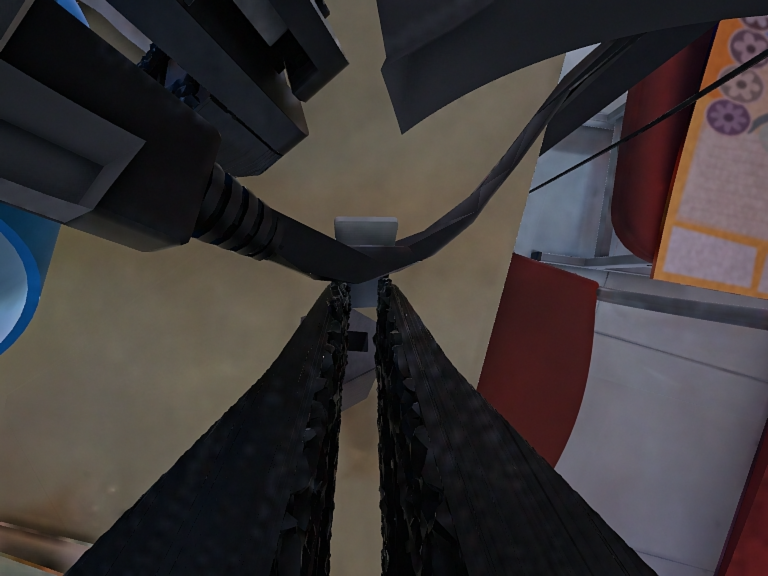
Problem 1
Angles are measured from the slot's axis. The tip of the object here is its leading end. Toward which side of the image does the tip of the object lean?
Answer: Right

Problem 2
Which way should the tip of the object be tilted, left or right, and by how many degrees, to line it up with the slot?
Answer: Left, 6 degrees

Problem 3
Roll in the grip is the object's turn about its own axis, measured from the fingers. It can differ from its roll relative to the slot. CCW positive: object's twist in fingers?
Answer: +5°

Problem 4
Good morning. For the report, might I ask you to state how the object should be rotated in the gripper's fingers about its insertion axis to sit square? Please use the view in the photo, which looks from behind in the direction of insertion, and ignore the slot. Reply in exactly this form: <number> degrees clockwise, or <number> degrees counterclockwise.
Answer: 5 degrees clockwise

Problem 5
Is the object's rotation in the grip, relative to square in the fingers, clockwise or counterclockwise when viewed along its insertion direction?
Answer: Counterclockwise

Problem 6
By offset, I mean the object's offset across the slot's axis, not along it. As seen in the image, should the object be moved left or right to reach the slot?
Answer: Left

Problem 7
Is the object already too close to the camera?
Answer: No

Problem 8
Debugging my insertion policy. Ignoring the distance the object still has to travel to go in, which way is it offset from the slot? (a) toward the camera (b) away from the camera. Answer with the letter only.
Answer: b

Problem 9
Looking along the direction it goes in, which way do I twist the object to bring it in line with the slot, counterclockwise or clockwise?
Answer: Twist it 5° clockwise.

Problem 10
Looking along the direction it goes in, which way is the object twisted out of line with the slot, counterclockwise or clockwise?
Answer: It's twisted 5° counterclockwise out of line.

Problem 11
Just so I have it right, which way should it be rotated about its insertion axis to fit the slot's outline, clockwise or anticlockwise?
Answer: Clockwise

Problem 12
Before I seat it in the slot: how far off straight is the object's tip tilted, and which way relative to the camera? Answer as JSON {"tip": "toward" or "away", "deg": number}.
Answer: {"tip": "away", "deg": 6}

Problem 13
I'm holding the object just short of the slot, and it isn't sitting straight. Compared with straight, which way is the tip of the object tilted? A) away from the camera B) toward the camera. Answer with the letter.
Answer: A

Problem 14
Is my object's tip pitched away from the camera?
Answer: Yes.
